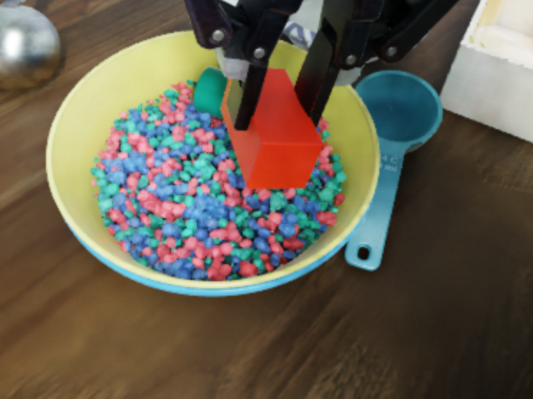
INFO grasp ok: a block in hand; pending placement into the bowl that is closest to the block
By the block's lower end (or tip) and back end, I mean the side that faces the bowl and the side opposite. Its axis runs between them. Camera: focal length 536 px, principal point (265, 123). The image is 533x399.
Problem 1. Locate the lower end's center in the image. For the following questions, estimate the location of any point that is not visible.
(260, 146)
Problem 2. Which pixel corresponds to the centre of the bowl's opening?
(218, 134)
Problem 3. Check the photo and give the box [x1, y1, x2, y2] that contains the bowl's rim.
[53, 35, 374, 281]
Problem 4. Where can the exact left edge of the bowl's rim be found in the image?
(58, 130)
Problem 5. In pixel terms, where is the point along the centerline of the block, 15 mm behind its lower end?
(267, 123)
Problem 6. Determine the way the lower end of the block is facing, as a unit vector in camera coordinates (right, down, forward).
[-0.25, 0.77, 0.59]
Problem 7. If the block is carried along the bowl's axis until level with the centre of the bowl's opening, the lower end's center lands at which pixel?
(258, 163)
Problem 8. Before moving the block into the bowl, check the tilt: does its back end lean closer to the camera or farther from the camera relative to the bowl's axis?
Farther
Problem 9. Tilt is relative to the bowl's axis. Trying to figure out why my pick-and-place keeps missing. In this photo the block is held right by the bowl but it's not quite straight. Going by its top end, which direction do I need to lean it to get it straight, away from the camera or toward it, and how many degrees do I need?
Toward the camera, 10°
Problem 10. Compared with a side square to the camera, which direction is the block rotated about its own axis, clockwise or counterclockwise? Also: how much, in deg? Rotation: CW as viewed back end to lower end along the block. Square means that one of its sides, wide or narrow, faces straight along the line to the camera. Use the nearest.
27° counterclockwise
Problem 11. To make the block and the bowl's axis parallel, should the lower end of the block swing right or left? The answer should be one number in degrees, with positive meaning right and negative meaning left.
12
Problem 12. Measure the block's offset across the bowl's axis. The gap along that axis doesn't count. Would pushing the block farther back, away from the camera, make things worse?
No
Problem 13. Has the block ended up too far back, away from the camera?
No
